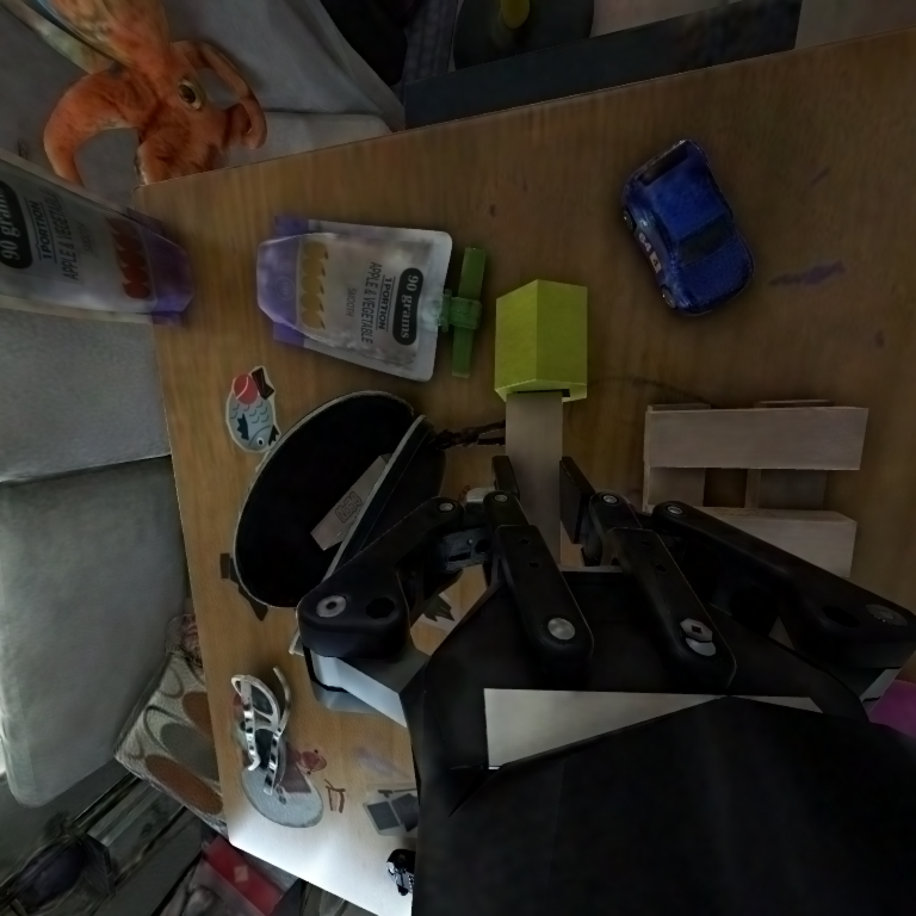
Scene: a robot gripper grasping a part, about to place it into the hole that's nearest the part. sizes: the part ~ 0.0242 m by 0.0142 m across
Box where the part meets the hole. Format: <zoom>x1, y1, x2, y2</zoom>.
<zoom>410, 340, 600, 530</zoom>
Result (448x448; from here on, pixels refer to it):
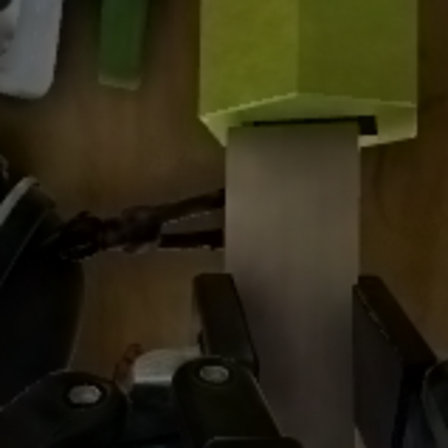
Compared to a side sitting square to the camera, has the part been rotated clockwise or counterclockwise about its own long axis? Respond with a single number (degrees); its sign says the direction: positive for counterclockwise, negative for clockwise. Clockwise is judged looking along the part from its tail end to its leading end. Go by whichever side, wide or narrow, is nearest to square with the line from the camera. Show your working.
Across its leading end, its midline runs from x=232, y=135 to x=359, y=130
Square to the camera, that would run from x=231, y=133 to x=358, y=131
So it's rolled about 5° counterclockwise
Answer: 5
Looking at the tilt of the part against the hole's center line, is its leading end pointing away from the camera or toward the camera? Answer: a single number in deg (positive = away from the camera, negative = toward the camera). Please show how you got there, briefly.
If it were straight, the part would be seen about 76° from end-on
It's seen about 77° from end-on
Its tail end leans 77 - 76 = 1° away from the camera, so its leading end points toward the camera
Answer: -1
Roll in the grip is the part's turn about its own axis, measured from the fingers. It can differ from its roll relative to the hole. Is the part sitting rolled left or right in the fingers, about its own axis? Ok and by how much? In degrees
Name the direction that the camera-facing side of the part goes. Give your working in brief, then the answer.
Across its leading end, its midline runs from x=232, y=135 to x=359, y=130
Square in the fingers, that would run from x=231, y=131 to x=356, y=134
So it's rolled about 16° left
Answer: Left, 16°
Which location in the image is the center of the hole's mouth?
x=309, y=128
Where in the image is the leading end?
x=294, y=132
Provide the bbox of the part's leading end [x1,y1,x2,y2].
[226, 121, 359, 142]
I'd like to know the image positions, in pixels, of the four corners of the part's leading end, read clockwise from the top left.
x=226, y=126, x=358, y=121, x=359, y=138, x=237, y=142
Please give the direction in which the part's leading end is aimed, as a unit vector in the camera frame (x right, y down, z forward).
[0.02, -1.00, 0.06]
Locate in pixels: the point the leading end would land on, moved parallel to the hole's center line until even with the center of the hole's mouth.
x=294, y=125
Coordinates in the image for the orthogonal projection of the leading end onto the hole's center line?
x=309, y=135
